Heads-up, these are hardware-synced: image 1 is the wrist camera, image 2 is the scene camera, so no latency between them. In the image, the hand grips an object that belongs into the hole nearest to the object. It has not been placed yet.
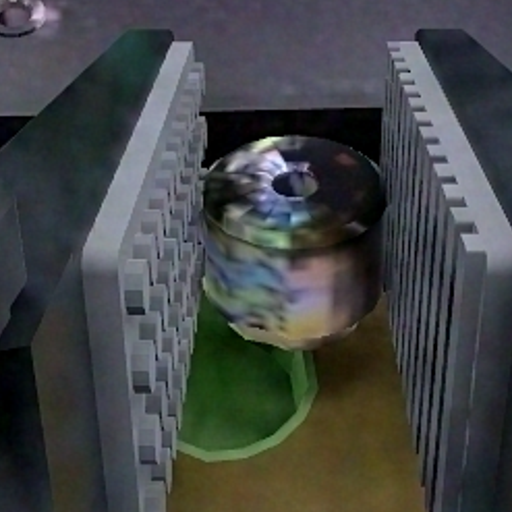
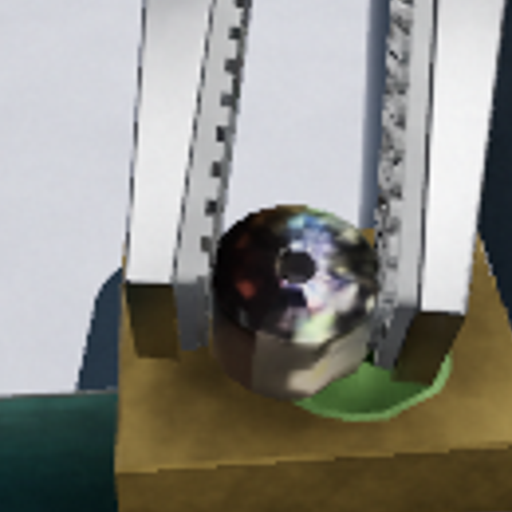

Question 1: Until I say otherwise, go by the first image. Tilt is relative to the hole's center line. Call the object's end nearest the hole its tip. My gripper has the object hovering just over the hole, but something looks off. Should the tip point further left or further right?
Further left.
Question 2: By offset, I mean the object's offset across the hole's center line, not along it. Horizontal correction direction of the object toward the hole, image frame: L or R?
L
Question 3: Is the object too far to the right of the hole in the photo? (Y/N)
Y
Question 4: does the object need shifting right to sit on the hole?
no
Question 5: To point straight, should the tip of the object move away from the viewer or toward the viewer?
away
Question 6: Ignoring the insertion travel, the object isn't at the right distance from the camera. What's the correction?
Bring it closer to the camera.
